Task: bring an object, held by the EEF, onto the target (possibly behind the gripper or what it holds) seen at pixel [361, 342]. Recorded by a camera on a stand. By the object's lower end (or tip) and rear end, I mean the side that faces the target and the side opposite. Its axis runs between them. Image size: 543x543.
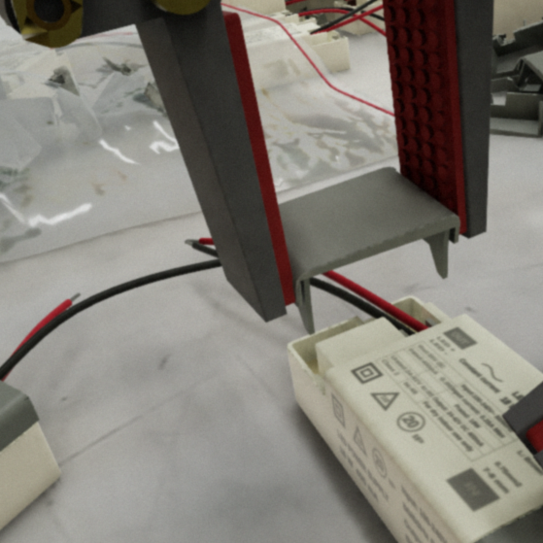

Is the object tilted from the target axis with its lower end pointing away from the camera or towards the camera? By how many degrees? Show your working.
Lower end at (354, 278)
10 mm back along its center line: (353, 243)
If it were straight, that would be at (350, 240)
The difference has a component of 2.6 px towards the camera
At about 2.25 px/mm, that's 2.6 / 2.25 = 1.2 mm
Its rear end leans asin(1.2 / 10) = 7° that way, so its lower end points away from the camera
=> Away, 7 degrees
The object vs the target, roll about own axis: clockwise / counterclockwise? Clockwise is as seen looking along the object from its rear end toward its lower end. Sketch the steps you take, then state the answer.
Across its lower end, its midline runs from (285, 306) to (418, 252)
Matched to the target, that would run from (284, 304) to (420, 254)
So it's rolled about 2° counterclockwise
=> Counterclockwise
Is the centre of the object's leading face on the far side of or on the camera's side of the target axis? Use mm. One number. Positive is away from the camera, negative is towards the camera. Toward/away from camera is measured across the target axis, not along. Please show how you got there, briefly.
Lower end at (354, 278), target at (361, 342)
Gap along the axis ≈ 18.2 mm
Pushed straight on, it lands at (361, 341)
Its miss has a component of 1.1 px away from the camera
Scale that way ≈ 2.54 px/mm
Offset = 1.1 / 2.54 = 0.4 mm
=> +0.4
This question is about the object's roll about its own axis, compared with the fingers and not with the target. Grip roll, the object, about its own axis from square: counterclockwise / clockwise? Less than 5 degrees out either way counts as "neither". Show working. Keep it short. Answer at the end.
Across its lower end, its midline runs from (285, 306) to (418, 252)
Square in the fingers, that would run from (285, 305) to (419, 253)
So it's rolled about 1° counterclockwise
=> neither
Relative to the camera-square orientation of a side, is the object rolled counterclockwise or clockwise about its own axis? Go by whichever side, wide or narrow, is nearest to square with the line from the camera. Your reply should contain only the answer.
Counterclockwise
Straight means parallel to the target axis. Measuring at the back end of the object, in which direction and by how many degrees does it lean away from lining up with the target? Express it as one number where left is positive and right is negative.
-4°
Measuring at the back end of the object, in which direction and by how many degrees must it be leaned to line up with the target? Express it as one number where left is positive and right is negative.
+4°
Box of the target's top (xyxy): [313, 315, 411, 371]
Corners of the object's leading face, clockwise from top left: (264, 280), (392, 230), (447, 277), (309, 335)
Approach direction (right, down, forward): [0.15, 0.83, 0.54]
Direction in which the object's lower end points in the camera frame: [0.09, 0.77, 0.64]
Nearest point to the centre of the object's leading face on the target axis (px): (355, 279)
